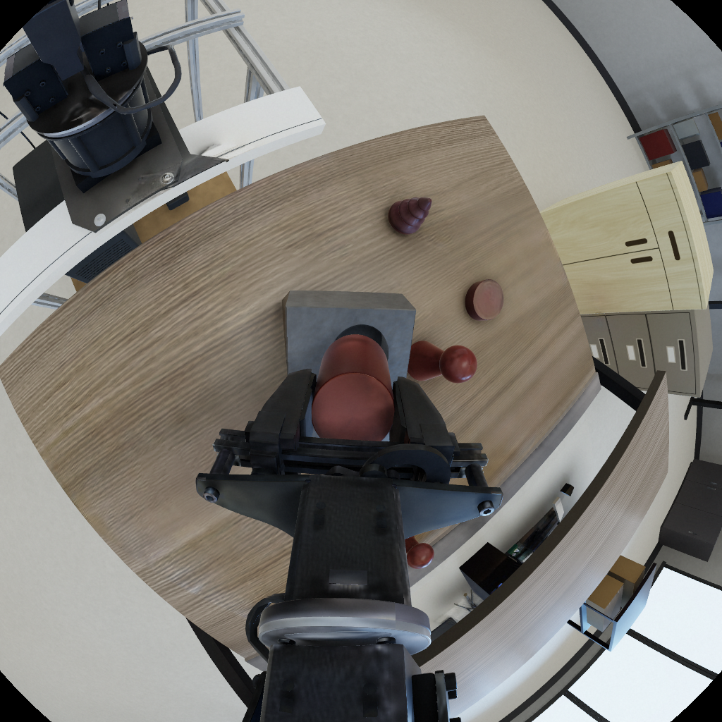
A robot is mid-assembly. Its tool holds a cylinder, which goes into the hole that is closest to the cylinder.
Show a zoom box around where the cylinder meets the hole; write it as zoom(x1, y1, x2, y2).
zoom(260, 270, 440, 450)
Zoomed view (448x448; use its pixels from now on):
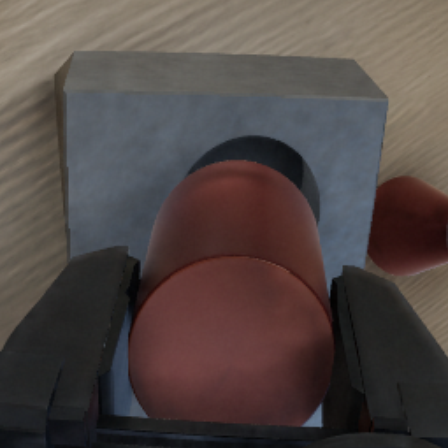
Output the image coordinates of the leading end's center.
[234, 250]
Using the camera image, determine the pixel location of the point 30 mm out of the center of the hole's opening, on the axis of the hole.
[264, 277]
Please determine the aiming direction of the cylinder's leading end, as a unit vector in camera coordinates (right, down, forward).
[-0.02, -0.44, 0.90]
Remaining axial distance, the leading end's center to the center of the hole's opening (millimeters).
30 mm
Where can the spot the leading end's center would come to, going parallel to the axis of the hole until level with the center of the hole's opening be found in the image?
[221, 192]
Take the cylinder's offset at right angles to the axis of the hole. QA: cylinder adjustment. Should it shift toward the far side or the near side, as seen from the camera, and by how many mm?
Far side, 8 mm
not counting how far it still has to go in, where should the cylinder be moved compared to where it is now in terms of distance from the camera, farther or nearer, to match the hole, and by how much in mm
farther, 8 mm
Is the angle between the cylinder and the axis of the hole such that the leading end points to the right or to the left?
Right
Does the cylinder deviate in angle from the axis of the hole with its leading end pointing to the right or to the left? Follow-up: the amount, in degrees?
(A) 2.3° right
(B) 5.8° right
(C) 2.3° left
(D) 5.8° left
B
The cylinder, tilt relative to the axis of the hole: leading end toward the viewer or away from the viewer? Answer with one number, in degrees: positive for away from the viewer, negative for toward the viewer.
2.1
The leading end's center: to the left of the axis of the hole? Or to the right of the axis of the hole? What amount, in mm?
5 mm left
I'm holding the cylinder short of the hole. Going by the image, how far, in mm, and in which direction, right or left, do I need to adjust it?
5 mm, right
